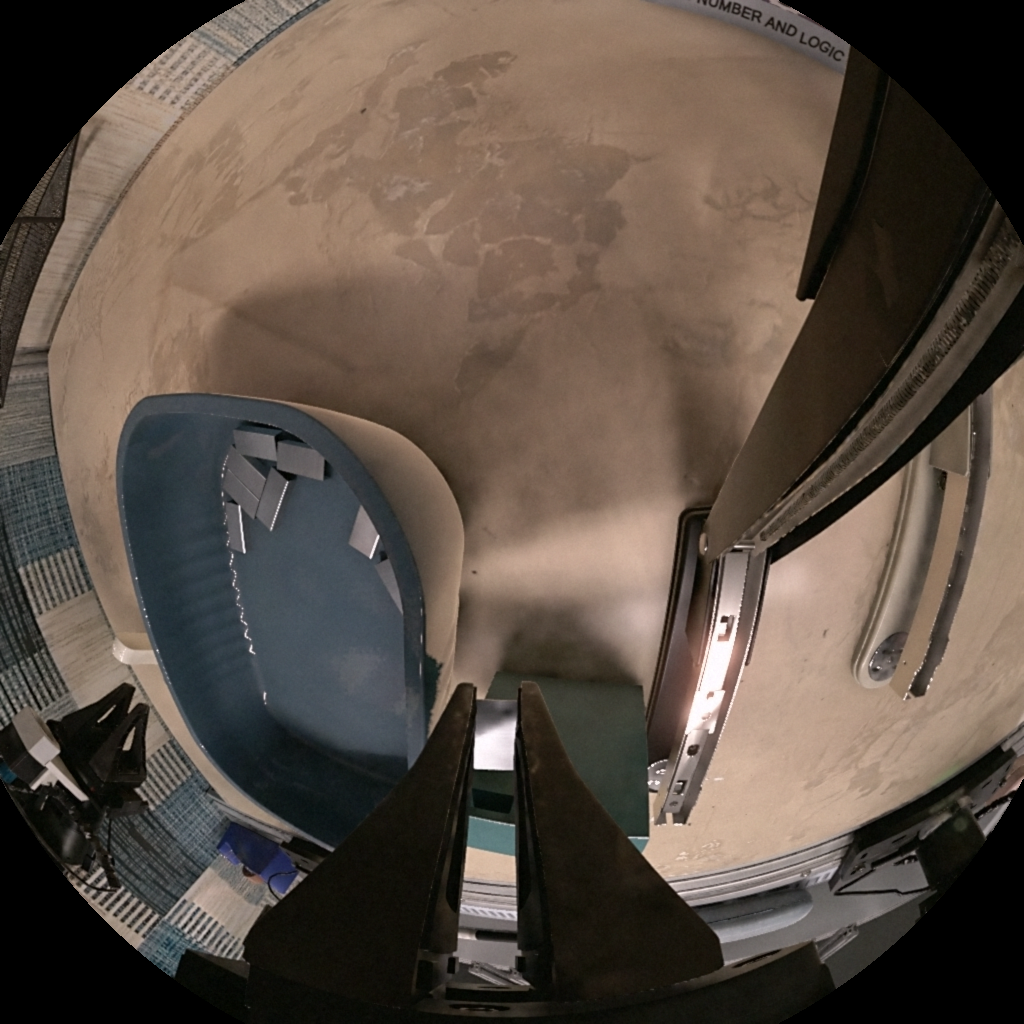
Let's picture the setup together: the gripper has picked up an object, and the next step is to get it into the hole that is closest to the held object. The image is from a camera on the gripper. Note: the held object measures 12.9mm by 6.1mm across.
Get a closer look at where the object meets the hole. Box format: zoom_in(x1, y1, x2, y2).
zoom_in(370, 650, 570, 850)
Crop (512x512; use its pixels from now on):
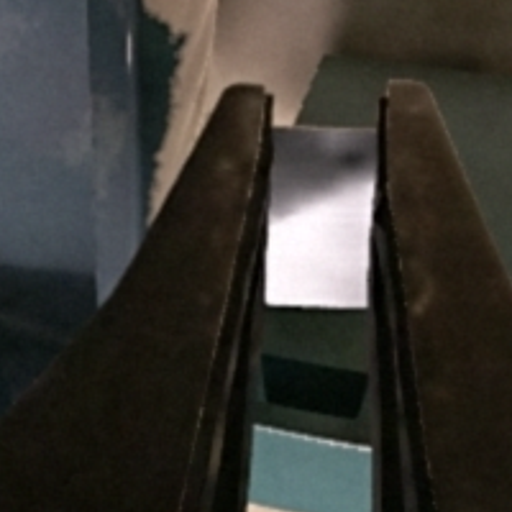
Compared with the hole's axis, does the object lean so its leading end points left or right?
Left
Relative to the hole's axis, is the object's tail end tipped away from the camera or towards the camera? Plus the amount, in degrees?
Away, 5 degrees
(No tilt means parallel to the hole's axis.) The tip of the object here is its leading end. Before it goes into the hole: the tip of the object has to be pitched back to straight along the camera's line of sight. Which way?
Away from the lens
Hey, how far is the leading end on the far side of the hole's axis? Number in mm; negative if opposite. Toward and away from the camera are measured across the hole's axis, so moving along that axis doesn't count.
3.3
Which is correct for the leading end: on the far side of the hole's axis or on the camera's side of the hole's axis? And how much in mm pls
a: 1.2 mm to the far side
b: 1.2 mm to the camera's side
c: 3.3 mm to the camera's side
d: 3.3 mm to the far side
d
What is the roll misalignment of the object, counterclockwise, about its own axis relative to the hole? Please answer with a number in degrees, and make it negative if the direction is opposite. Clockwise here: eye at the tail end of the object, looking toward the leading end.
14
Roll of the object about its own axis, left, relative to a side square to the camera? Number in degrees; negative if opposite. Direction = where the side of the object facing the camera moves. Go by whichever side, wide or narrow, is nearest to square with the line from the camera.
-1
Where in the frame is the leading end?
(320, 287)
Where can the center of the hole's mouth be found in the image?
(306, 386)
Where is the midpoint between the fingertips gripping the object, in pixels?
(326, 141)
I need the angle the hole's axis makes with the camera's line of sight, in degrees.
33 degrees
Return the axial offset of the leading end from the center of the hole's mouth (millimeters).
16.9 mm
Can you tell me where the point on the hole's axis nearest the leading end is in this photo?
(301, 309)
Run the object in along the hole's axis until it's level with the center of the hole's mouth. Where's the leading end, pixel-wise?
(324, 364)
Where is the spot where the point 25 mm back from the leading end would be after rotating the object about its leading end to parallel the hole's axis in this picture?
(313, 136)
